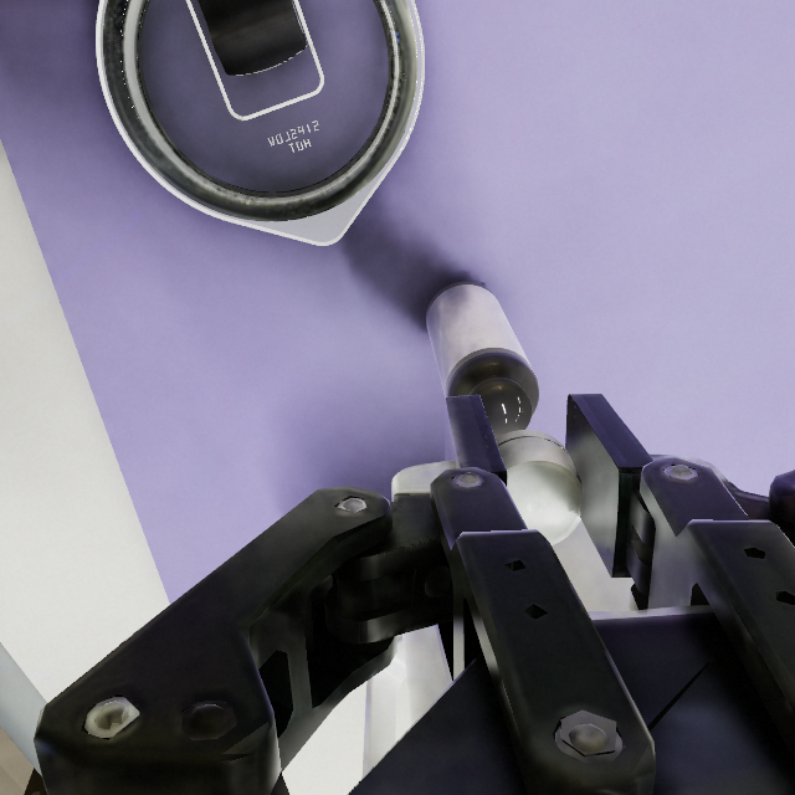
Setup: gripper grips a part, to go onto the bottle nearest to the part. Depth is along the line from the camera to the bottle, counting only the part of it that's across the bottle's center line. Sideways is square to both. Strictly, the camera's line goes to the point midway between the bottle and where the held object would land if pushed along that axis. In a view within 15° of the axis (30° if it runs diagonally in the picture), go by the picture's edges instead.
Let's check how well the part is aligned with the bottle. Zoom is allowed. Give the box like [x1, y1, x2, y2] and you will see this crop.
[400, 340, 610, 550]
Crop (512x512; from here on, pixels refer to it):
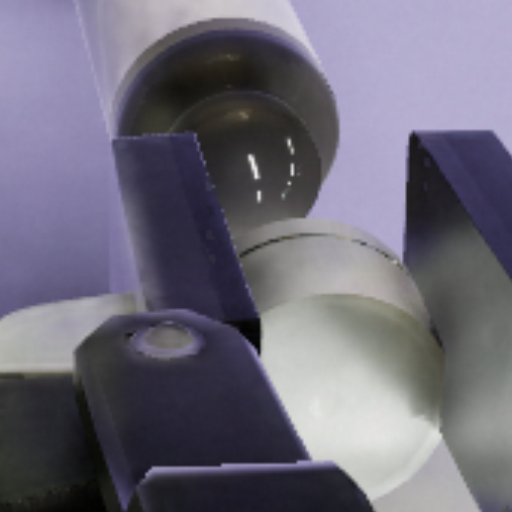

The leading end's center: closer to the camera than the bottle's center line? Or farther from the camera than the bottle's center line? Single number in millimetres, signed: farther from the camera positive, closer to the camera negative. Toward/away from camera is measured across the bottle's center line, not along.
-1.7

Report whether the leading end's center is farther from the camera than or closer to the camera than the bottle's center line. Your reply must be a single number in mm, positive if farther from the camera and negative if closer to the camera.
-1.7

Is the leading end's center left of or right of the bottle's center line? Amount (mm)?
0.0 mm

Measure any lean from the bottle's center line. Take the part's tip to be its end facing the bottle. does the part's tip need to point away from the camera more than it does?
no
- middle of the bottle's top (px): (243, 181)
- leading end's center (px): (297, 327)
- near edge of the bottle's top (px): (219, 115)
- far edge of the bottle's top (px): (267, 245)
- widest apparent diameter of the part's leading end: 248 px
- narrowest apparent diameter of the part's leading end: 212 px
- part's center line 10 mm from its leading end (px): (319, 385)
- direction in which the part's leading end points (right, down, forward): [-0.04, -0.40, 0.92]
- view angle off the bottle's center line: 30 deg
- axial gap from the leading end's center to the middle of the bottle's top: 30.2 mm
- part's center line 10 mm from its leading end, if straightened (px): (320, 391)
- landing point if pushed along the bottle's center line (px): (238, 167)
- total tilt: 4 deg
